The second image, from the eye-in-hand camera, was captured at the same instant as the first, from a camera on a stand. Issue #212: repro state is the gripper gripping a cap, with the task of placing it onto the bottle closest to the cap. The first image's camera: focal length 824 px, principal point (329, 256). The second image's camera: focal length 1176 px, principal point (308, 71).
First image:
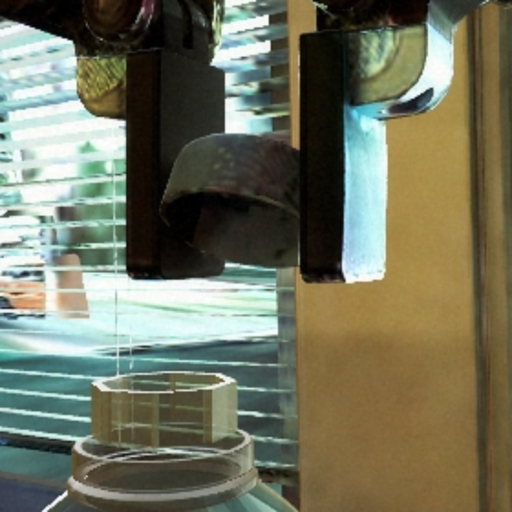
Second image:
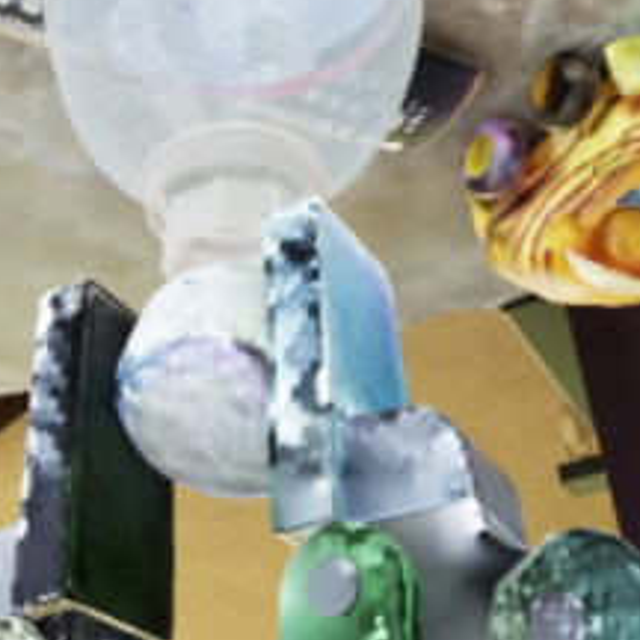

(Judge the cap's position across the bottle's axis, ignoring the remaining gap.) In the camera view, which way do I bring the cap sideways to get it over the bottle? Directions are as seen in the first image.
To the left
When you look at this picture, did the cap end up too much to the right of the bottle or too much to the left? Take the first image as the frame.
right
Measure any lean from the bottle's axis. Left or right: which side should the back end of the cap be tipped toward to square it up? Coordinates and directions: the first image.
Left
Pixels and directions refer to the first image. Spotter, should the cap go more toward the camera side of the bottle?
Yes
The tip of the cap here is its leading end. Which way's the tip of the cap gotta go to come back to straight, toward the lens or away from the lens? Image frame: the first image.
Away
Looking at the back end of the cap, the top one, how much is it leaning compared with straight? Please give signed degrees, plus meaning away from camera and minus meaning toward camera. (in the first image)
+23.7°
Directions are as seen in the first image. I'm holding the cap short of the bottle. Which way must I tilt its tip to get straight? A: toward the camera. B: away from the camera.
B
